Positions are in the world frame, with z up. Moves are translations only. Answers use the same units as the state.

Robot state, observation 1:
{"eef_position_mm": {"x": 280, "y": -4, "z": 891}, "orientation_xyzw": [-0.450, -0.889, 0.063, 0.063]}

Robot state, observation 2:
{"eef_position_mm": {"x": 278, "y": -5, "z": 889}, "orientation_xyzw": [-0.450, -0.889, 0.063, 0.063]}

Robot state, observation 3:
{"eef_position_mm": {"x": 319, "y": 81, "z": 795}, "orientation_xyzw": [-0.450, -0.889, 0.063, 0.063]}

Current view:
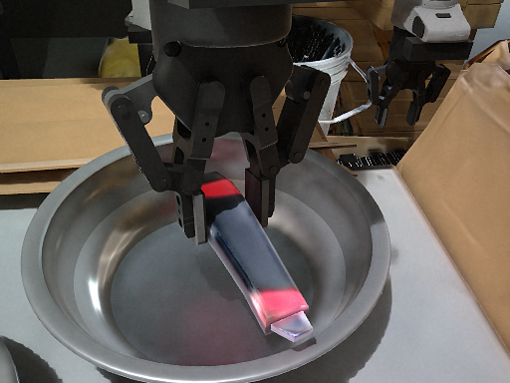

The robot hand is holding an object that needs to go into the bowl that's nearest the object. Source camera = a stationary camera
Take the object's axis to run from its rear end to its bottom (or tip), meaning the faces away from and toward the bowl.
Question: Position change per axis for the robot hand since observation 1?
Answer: {"x": 39, "y": 85, "z": -96}
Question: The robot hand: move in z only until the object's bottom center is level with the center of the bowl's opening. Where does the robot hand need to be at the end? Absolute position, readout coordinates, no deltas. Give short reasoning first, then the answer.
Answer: Now at {"x": 319, "y": 81, "z": 795}
Move by {"x": 0, "y": 0, "z": -8}
x: 319 + 0 = 319
y: 81 + 0 = 81
z: 795 - 8 = 787
Final answer: {"x": 319, "y": 81, "z": 787}
